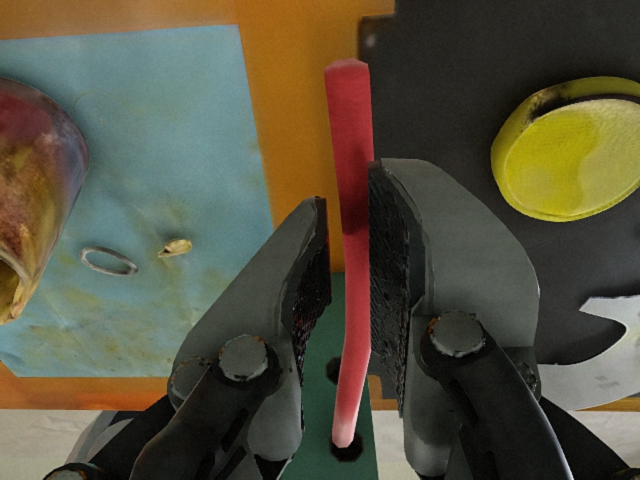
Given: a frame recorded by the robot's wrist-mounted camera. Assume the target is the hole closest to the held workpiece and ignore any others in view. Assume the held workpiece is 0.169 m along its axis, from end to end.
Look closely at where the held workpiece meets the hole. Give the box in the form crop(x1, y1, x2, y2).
crop(280, 380, 380, 480)
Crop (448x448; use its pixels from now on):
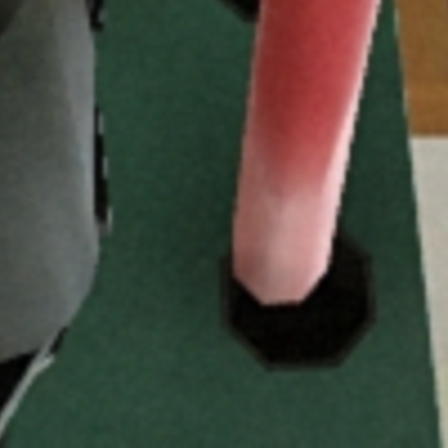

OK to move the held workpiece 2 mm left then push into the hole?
Not yet. That move goes the wrong way. Shift the held workpiece 2 mm right. Then slide it straight in.

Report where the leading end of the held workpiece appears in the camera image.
[279, 254]

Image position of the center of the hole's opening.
[297, 290]

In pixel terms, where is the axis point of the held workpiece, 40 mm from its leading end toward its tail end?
[279, 53]

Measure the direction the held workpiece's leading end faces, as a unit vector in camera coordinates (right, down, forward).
[0.03, 0.67, 0.74]

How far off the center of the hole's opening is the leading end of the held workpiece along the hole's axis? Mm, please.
8 mm

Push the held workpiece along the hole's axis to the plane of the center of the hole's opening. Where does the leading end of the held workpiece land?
[280, 288]

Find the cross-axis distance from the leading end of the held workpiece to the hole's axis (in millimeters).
2 mm
